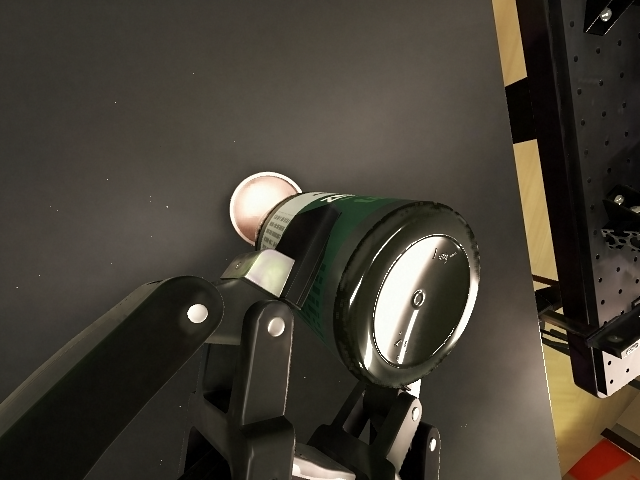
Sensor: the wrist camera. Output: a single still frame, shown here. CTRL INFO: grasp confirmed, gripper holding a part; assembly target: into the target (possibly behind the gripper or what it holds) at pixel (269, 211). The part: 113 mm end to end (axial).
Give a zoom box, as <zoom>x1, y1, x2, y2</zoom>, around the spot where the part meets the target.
<zoom>180, 40, 480, 340</zoom>
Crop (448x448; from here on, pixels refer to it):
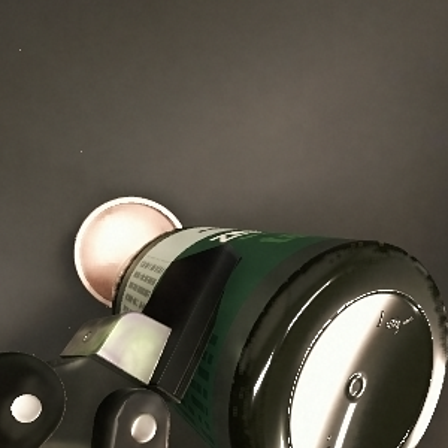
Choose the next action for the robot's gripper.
Tilt the part's back end 15° left and 4° up in the image, pivoting on its leading end. Shift the part 11.9 mm left and 17.6 mm up in the image. Then slide it straight in.
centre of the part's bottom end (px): (162, 294)
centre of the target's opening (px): (134, 255)
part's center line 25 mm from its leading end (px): (186, 305)
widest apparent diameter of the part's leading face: 104 px
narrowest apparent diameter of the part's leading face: 94 px
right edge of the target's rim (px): (185, 255)
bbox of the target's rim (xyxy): [79, 202, 185, 307]
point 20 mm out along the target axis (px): (137, 257)
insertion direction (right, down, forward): [-0.25, -0.14, 0.96]
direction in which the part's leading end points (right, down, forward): [-0.49, -0.19, 0.85]
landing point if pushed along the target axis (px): (160, 291)
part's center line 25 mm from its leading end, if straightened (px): (171, 302)
